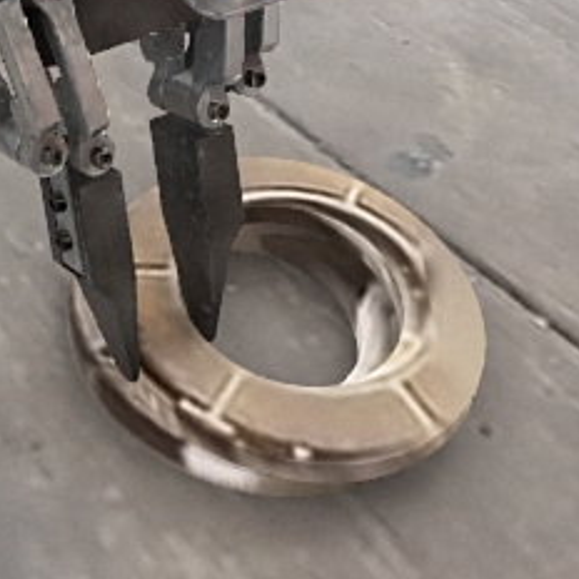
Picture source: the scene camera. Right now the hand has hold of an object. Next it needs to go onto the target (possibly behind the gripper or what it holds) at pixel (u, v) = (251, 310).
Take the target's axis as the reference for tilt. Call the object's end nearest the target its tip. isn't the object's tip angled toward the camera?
no
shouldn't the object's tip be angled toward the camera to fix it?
yes
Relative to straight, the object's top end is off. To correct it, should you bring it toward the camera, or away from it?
away
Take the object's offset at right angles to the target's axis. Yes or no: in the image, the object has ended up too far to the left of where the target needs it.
No
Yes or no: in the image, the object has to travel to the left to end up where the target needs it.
Yes
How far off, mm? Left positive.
-8.7 mm
